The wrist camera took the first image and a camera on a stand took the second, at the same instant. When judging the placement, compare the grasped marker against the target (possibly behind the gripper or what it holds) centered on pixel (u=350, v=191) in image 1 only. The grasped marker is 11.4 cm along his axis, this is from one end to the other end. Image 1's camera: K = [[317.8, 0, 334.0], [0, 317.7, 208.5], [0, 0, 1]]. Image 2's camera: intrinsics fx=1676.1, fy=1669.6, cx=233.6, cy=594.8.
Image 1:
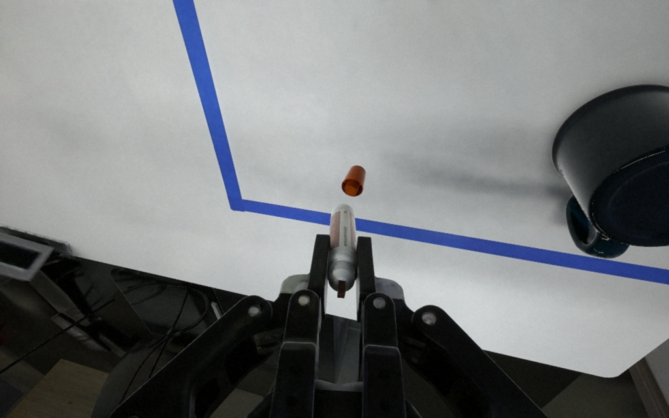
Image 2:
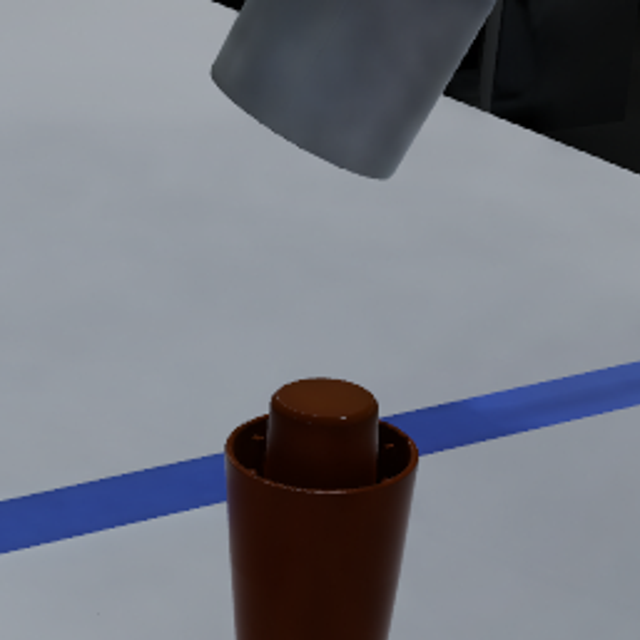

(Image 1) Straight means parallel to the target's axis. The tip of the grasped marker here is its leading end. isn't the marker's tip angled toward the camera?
no
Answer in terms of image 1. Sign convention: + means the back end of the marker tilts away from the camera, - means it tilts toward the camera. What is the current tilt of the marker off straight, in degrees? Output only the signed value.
-27
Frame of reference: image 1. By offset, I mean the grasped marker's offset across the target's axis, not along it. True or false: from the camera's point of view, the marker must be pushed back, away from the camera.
False
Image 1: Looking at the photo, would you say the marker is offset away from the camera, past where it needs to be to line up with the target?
Yes
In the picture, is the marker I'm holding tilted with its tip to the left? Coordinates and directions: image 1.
Yes
